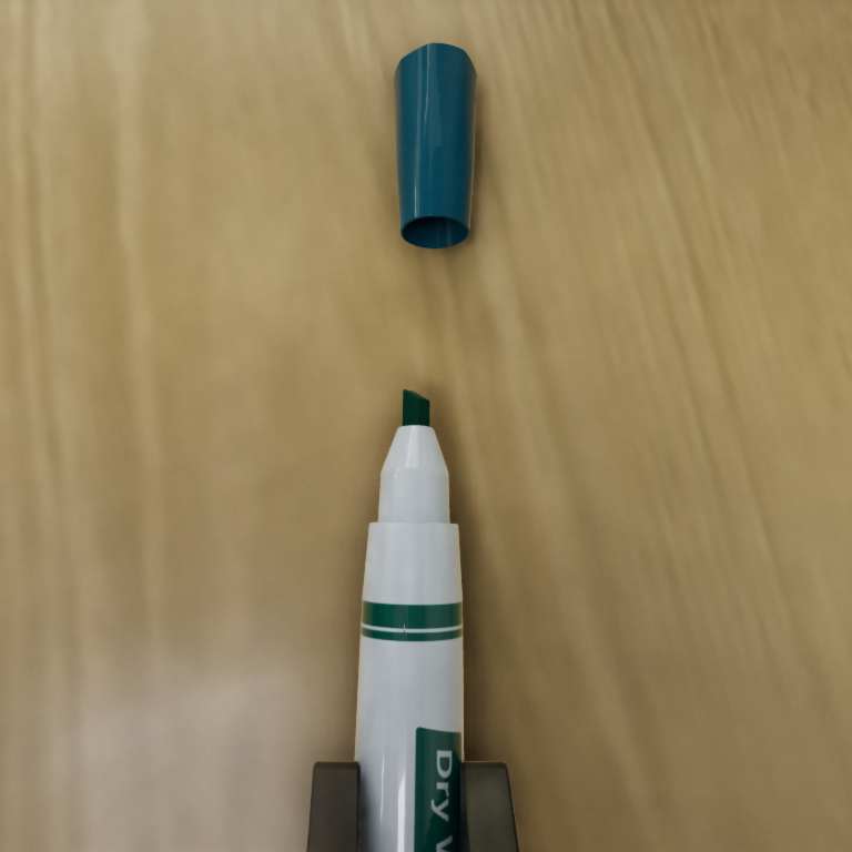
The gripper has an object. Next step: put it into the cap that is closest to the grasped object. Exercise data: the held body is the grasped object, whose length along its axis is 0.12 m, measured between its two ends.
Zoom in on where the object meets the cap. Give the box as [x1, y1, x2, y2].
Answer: [220, 150, 640, 570]
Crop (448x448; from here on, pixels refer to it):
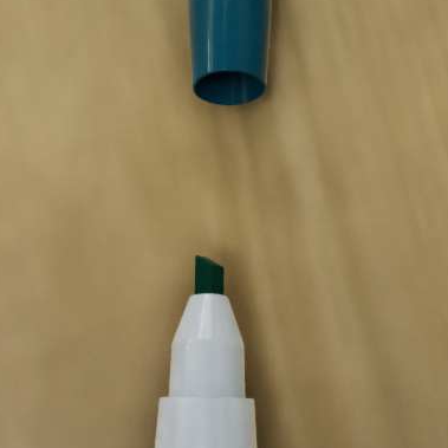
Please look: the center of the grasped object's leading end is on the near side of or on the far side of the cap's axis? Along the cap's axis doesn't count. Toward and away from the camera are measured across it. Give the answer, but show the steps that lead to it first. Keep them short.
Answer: Leading end at (206, 254), cap at (229, 88)
Gap along the axis ≈ 32.7 mm
Pushed straight in, it lands at (207, 79)
Its miss has a component of 9.5 px to the near side
Scale that way ≈ 2.67 px/mm
Offset = 9.5 / 2.67 = 3.6 mm
Answer: Near side
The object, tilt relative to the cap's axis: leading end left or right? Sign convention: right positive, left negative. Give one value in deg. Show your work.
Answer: Leading end at (206, 254)
30 mm back along its center line: (202, 432)
If it were straight, that would be at (205, 432)
The difference has a component of 2.3 px left
At about 6.08 px/mm, that's 2.3 / 6.08 = 0.4 mm
Its back end leans asin(0.4 / 30) = 1° that way, so its leading end points right
Answer: 1
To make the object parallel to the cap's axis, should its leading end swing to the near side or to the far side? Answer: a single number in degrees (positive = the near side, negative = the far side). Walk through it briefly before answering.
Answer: If it were straight, the object would be seen about 77° from end-on
It's seen about 76° from end-on
Its back end leans 77 - 76 = 1° to the near side, so its leading end points to the far side
Answer: 1
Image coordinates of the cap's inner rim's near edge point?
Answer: (229, 70)
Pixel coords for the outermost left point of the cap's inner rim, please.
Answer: (194, 88)
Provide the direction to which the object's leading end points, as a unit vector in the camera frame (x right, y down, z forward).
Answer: [0.02, -0.98, 0.19]
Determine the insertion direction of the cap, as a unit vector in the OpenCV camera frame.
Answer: [0.00, -0.99, 0.17]
